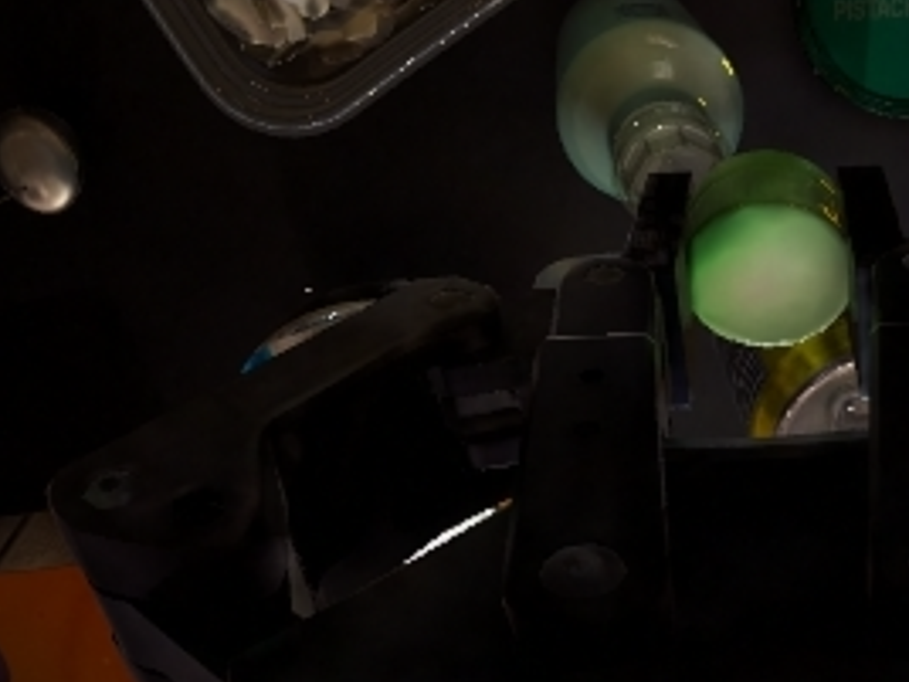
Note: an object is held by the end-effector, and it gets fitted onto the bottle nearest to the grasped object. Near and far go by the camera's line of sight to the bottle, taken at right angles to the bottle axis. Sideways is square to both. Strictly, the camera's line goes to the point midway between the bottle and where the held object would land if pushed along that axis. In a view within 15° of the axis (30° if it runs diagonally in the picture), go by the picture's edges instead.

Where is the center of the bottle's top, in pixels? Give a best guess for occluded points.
[682, 195]
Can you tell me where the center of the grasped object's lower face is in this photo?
[766, 222]
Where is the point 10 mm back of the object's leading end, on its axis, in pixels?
[767, 252]
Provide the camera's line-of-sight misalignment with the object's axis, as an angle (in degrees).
26
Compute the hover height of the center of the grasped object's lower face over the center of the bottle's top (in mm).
36
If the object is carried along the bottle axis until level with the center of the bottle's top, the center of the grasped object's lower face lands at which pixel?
[728, 159]
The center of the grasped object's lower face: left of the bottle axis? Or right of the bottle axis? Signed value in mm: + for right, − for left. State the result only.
11
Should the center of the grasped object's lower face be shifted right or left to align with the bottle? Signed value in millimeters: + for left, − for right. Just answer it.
11
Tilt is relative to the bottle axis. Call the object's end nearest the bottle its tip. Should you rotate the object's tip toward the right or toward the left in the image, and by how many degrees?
Toward the left, 12°
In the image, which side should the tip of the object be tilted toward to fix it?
Left
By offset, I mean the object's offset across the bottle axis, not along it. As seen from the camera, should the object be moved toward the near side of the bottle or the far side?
far
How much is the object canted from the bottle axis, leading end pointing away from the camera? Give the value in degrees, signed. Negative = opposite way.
-2
